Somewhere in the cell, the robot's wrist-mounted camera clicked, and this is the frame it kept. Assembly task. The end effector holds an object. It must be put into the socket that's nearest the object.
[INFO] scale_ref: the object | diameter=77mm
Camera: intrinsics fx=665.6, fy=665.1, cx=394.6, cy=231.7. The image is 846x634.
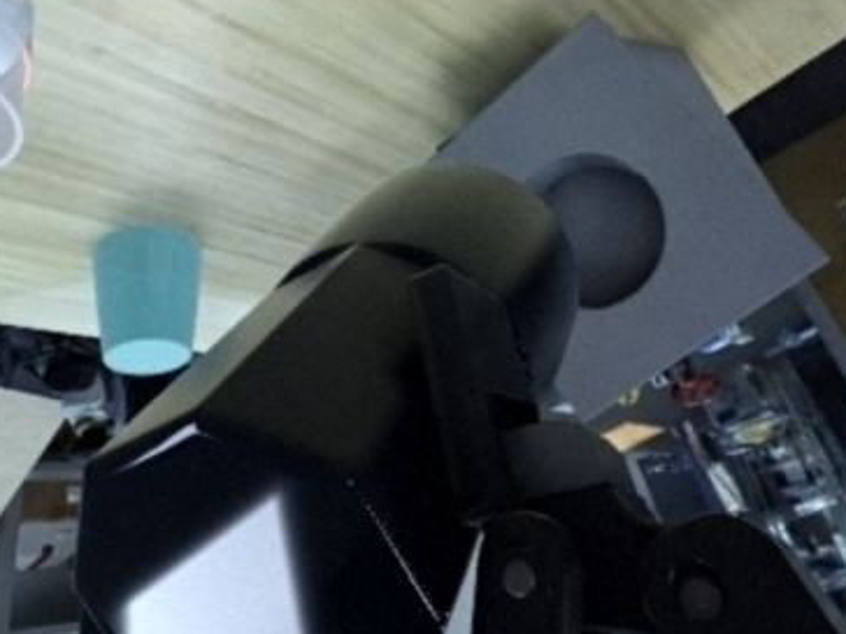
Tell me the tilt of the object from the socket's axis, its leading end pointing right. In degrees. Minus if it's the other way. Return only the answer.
-10
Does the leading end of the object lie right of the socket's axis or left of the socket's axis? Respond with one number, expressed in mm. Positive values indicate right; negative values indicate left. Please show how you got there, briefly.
Leading end at (450, 284), socket at (581, 231)
Gap along the axis ≈ 146.9 mm
Pushed straight in, it lands at (567, 287)
Its miss has a component of 15.3 px left
Scale that way ≈ 2.01 px/mm
Offset = 15.3 / 2.01 = 7.6 mm
So: -7.6
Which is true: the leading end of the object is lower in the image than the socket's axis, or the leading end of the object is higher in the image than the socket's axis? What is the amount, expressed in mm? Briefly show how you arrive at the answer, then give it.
Leading end at (450, 284), socket at (581, 231)
Gap along the axis ≈ 146.9 mm
Pushed straight in, it lands at (567, 287)
Its miss has a component of 55.6 px down in the image
Scale that way ≈ 1.99 px/mm
Offset = 55.6 / 1.99 = 27.9 mm
So: lower, 27.9 mm
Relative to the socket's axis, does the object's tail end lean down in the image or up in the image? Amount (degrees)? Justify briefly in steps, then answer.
Leading end at (450, 284)
50 mm back along its center line: (407, 349)
If it were straight, that would be at (368, 282)
The difference has a component of 67.6 px down in the image
At about 4.16 px/mm, that's 67.6 / 4.16 = 16.2 mm
Its tail end leans asin(16.2 / 50) = 19° that way, so its leading end points up in the image
So: down, 19 degrees
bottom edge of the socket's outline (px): (583, 310)
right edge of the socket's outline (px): (665, 227)
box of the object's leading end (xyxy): [334, 160, 579, 397]
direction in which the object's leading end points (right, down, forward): [0.29, -0.24, 0.93]
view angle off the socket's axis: 13 degrees
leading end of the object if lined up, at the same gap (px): (472, 193)
